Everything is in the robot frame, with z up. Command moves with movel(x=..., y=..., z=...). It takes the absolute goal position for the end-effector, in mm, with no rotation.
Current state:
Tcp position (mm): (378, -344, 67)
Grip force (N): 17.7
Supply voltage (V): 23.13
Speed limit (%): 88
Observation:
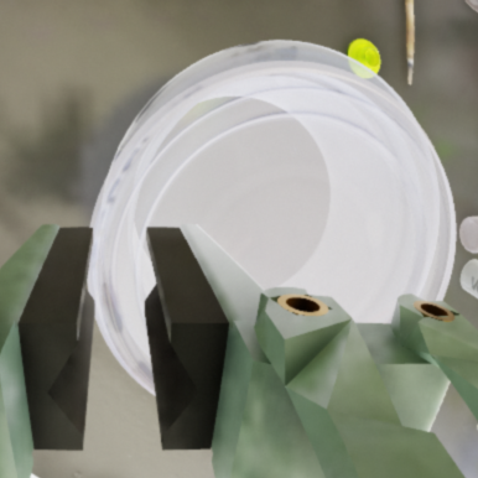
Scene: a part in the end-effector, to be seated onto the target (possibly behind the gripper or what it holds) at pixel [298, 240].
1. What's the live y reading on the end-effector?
-344

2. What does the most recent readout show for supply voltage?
23.13 V

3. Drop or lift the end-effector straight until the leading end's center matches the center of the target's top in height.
movel(x=378, y=-344, z=59)
